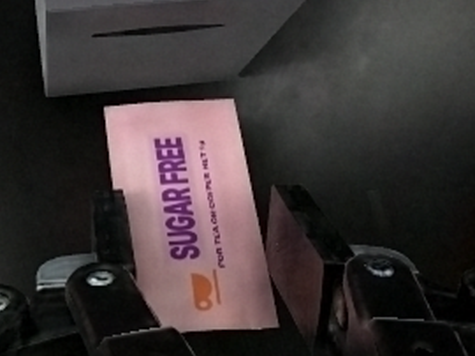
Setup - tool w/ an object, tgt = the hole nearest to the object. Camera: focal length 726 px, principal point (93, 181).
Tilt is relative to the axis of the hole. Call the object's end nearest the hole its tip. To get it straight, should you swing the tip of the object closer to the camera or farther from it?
closer
